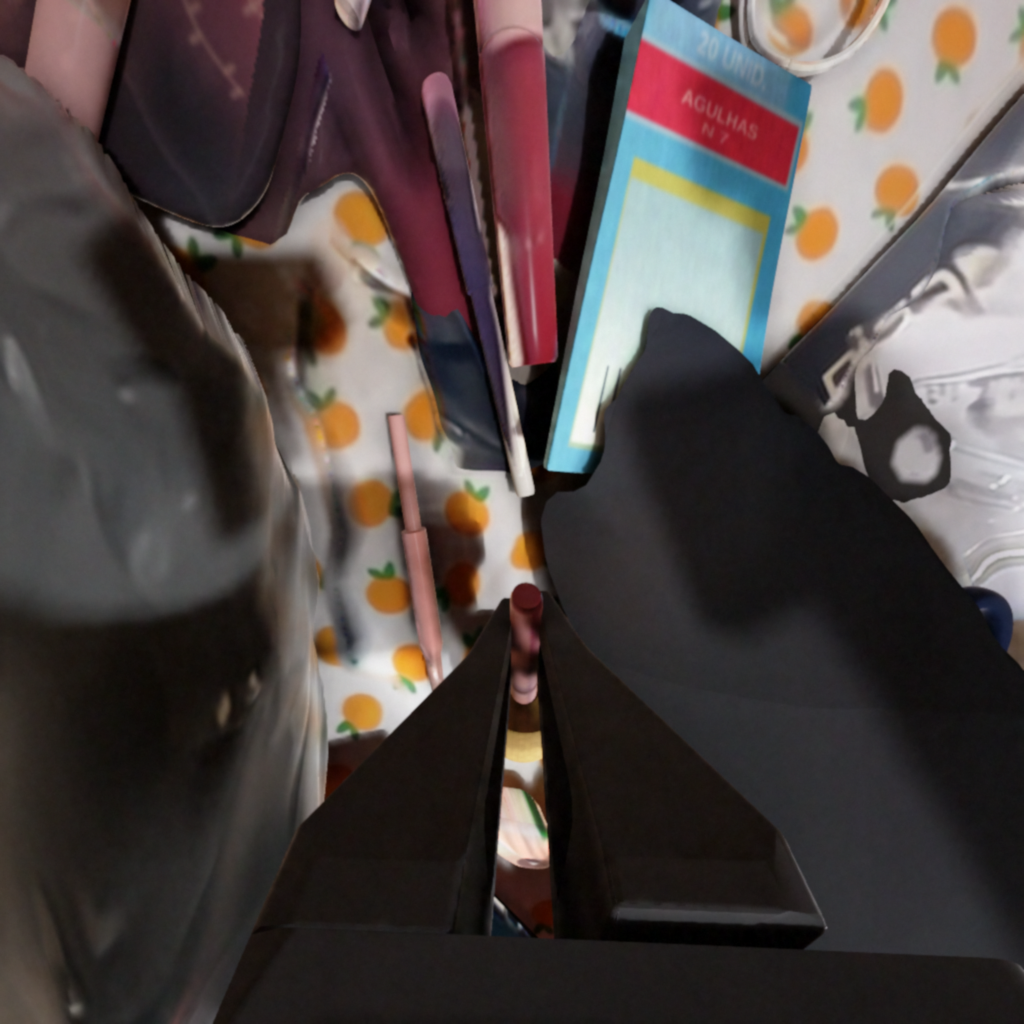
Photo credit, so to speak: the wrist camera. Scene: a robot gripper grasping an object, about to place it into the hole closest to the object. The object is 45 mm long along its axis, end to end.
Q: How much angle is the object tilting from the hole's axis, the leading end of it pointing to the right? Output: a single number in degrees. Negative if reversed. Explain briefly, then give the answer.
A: Leading end at (523, 689)
30 mm back along its center line: (526, 632)
If it were straight, that would be at (527, 630)
The difference has a component of 1.0 px to the left
At about 3.77 px/mm, that's 1.0 / 3.77 = 0.3 mm
Its tail end leans asin(0.3 / 30) = 1° that way, so its leading end points to the right
Answer: 1
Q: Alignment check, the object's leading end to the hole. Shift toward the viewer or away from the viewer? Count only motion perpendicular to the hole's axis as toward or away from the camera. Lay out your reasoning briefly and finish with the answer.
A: Leading end at (523, 689), hole at (524, 686)
Gap along the axis ≈ 6.5 mm
Pushed straight in, it lands at (522, 699)
Its miss has a component of 13.9 px toward the viewer
Scale that way ≈ 2.98 px/mm
Offset = 13.9 / 2.98 = 4.7 mm
Answer: away
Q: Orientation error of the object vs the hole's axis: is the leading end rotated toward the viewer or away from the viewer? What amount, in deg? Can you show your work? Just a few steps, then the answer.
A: Leading end at (523, 689)
30 mm back along its center line: (526, 632)
If it were straight, that would be at (527, 630)
The difference has a component of 2.5 px toward the viewer
At about 3.19 px/mm, that's 2.5 / 3.19 = 0.8 mm
Its tail end leans asin(0.8 / 30) = 2° that way, so its leading end points away from the viewer
Answer: 2° away
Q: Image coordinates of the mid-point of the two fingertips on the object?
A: (524, 609)
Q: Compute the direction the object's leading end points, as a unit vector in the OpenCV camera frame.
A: [0.00, 0.79, 0.61]
